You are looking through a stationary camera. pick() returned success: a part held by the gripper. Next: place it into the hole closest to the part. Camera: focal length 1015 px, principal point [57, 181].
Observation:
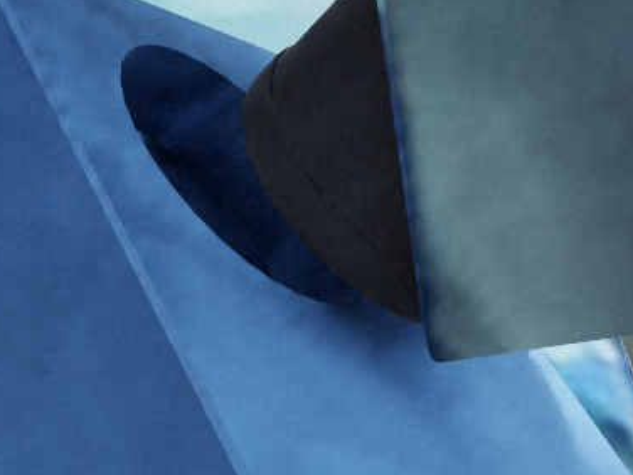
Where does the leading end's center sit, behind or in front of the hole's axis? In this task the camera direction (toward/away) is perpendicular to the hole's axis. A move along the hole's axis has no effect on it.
Behind
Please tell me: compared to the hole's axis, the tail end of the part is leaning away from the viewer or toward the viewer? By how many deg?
10° toward
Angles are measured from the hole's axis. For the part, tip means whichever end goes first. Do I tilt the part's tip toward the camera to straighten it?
Yes.
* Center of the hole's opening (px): [246, 166]
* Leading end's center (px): [370, 190]
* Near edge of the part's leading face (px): [309, 252]
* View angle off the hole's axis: 69°
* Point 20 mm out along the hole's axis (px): [395, 33]
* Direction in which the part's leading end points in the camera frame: [-0.49, 0.60, 0.63]
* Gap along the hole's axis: 6.3 mm
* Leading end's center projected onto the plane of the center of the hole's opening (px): [325, 227]
